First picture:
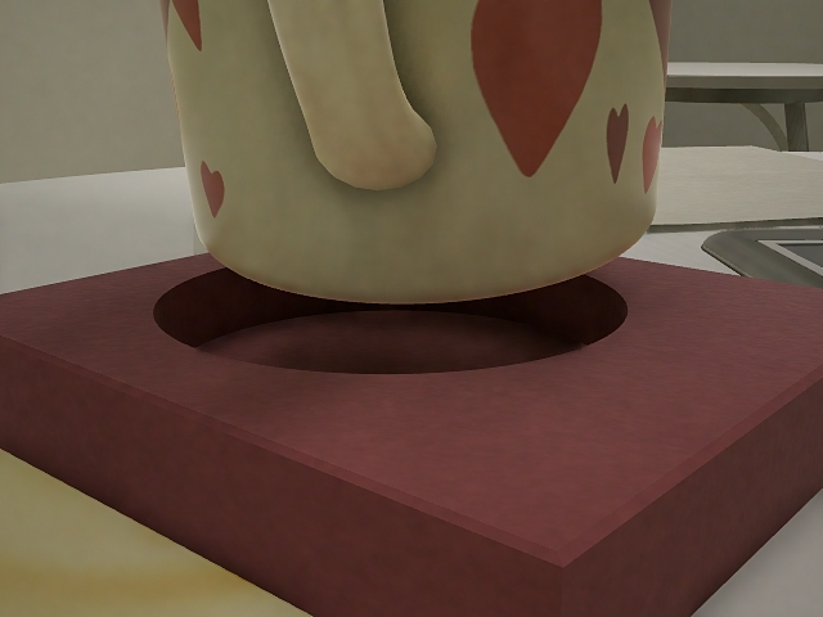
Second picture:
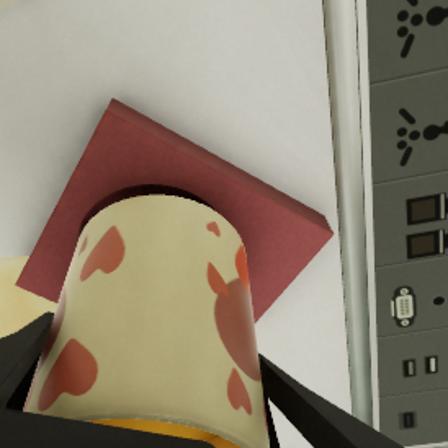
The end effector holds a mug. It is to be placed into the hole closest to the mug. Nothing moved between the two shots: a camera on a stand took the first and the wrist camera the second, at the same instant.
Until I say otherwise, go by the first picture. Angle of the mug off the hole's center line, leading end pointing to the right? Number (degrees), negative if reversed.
2.7

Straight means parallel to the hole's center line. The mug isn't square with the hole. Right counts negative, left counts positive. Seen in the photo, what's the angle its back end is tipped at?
2.7°

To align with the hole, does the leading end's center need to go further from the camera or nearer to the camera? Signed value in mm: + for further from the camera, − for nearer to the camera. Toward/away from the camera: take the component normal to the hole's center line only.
-6.8

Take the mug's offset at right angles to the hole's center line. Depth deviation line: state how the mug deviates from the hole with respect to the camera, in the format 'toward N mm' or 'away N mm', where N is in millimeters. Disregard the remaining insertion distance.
away 6.8 mm

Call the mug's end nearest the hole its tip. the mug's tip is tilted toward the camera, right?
no

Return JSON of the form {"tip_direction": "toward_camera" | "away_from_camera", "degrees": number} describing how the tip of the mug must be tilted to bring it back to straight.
{"tip_direction": "toward_camera", "degrees": 9.8}

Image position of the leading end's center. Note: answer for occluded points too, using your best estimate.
(425, 216)

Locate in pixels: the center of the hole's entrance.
(391, 297)

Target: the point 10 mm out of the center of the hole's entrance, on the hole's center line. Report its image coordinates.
(391, 241)

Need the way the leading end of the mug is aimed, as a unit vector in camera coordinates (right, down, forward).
[0.05, 0.90, 0.43]

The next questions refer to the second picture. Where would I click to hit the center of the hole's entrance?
(154, 254)

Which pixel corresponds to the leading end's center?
(161, 257)

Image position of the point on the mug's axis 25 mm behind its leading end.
(157, 298)

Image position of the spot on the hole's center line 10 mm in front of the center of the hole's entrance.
(153, 266)

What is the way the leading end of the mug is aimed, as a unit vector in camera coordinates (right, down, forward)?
[0.03, -0.62, 0.79]

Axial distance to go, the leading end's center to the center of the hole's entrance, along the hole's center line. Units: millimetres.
13.2 mm

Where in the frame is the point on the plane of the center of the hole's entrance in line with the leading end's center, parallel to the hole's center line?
(163, 242)

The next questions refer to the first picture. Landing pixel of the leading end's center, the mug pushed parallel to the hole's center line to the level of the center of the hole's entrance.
(424, 287)

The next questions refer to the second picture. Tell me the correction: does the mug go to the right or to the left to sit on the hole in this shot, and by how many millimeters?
To the left, 3.7 millimeters
